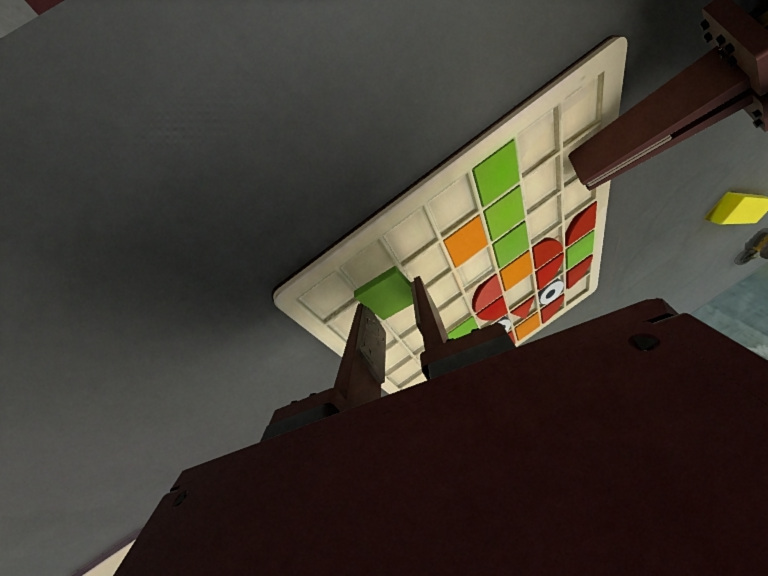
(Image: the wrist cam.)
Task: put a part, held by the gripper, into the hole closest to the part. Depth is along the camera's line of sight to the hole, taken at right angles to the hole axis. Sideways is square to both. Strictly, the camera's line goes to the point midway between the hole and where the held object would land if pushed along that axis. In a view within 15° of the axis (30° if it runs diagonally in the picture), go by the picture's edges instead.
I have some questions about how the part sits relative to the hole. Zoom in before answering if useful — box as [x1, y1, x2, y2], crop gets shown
[280, 220, 420, 360]
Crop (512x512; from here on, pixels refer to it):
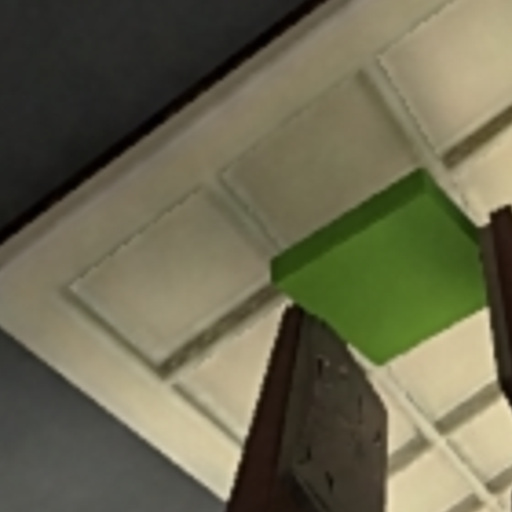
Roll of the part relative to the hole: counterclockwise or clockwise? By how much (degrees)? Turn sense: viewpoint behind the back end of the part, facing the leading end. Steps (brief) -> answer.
Across its leading end, its midline runs from [323, 306] to [470, 219]
Matched to the hole, that would run from [315, 299] to [477, 227]
So it's rolled about 9° counterclockwise
Answer: counterclockwise, 9°
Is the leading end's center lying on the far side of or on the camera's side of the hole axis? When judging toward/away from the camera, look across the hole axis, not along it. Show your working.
Leading end at [394, 263], hole at [332, 176]
Gap along the axis ≈ 19.3 mm
Pushed straight in, it lands at [346, 192]
Its miss has a component of 21.2 px away from the camera
Scale that way ≈ 4.96 px/mm
Offset = 21.2 / 4.96 = 4.3 mm
Answer: far side
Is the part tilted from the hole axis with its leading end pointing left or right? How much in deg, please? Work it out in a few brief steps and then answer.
Leading end at [394, 263]
10 mm back along its center line: [406, 315]
If it were straight, that would be at [423, 305]
The difference has a component of 19.8 px left
At about 7.26 px/mm, that's 19.8 / 7.26 = 2.7 mm
Its back end leans asin(2.7 / 10) = 16° that way, so its leading end points right
Answer: right, 16°
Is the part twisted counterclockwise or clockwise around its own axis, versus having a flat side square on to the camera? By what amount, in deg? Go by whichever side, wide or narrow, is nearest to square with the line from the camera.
counterclockwise, 26°
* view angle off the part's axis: 47°
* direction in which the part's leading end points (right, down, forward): [-0.14, -0.70, 0.70]
